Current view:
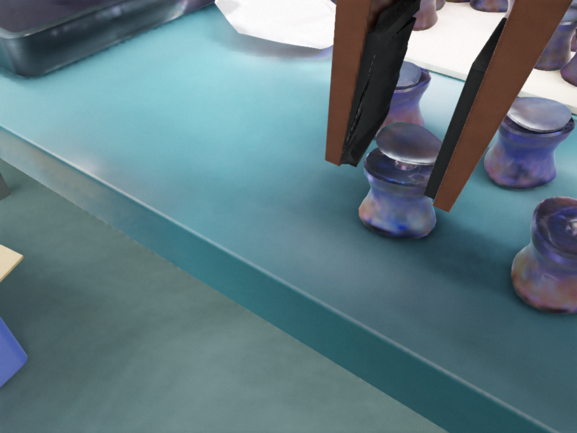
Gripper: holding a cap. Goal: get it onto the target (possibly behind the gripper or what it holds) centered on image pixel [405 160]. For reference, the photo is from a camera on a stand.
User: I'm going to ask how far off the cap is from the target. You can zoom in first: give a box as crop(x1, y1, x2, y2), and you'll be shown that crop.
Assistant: crop(340, 60, 520, 240)
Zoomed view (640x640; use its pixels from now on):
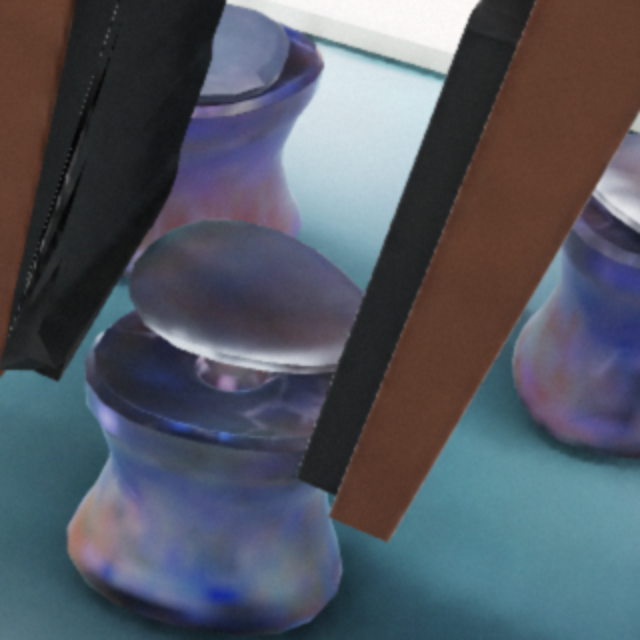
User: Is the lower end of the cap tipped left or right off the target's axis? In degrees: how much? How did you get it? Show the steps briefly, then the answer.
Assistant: Lower end at [250, 302]
10 mm back along its center line: [287, 193]
If it were straight, that would be at [266, 192]
The difference has a component of 20.9 px right
At about 13.51 px/mm, that's 20.9 / 13.51 = 1.5 mm
Its tail end leans asin(1.5 / 10) = 9° that way, so its lower end points left
So: 9° left
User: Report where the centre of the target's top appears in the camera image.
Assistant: [233, 357]
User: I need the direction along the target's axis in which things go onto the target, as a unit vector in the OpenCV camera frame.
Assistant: [0.04, 0.74, 0.68]
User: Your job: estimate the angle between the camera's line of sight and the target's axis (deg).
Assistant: 54
